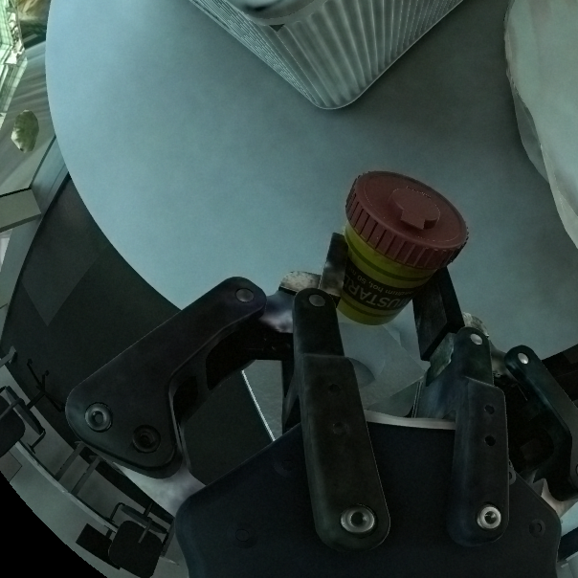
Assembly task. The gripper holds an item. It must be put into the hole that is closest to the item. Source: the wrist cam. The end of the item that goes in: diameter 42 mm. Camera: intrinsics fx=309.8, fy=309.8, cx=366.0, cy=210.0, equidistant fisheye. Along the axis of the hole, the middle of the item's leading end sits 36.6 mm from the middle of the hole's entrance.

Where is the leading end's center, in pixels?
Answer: (364, 293)
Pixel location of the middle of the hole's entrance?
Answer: (341, 354)
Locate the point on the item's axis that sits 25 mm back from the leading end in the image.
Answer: (384, 258)
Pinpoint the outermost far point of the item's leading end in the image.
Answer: (367, 267)
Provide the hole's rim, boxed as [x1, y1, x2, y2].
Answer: [298, 322, 384, 391]
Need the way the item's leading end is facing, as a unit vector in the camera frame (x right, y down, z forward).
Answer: [-0.35, 0.78, 0.52]
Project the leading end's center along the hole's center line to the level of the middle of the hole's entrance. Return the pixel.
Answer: (358, 340)
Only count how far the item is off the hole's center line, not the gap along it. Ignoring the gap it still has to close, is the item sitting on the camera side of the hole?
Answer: No
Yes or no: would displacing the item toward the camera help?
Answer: Yes
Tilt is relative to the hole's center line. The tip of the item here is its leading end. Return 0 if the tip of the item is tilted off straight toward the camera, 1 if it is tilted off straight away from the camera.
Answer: 1
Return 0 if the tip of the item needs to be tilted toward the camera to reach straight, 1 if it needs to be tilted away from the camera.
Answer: 0
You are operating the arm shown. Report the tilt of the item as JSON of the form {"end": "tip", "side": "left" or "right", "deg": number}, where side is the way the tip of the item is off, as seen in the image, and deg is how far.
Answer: {"end": "tip", "side": "left", "deg": 15}
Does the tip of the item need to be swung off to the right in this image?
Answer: Yes.
